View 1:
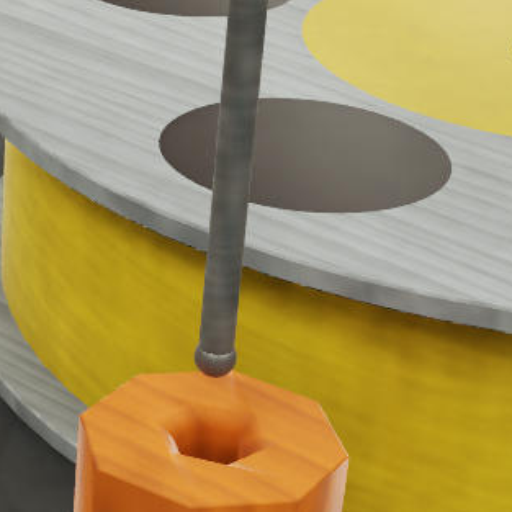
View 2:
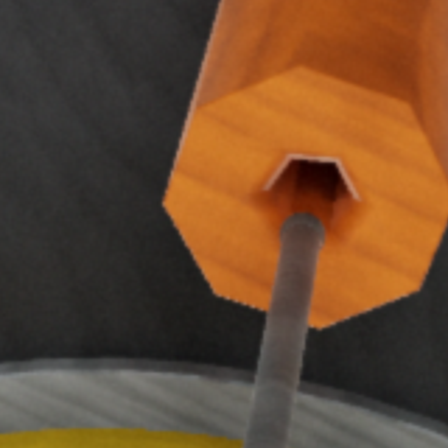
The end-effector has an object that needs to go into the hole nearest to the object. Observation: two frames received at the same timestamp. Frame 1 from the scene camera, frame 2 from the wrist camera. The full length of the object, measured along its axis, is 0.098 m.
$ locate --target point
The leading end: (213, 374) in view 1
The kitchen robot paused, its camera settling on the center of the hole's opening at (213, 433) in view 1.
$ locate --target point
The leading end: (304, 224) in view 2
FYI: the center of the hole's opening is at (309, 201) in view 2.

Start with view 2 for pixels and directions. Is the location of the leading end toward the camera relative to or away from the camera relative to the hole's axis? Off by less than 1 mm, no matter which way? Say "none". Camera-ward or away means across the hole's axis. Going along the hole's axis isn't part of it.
toward
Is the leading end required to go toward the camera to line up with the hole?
no
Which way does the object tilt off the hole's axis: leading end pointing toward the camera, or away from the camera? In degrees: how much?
0°
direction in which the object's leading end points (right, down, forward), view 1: [-0.05, 0.89, 0.46]
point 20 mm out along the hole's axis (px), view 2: (286, 328)
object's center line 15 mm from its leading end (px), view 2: (287, 322)
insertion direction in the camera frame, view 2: [0.05, -0.55, 0.83]
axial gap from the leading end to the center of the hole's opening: 7 mm
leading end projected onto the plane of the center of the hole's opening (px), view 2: (311, 185)
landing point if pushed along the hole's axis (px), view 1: (207, 441)
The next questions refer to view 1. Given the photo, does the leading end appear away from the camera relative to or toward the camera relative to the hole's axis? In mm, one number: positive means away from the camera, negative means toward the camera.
-1
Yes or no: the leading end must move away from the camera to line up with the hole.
yes
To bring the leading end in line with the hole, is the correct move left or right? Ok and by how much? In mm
0 mm
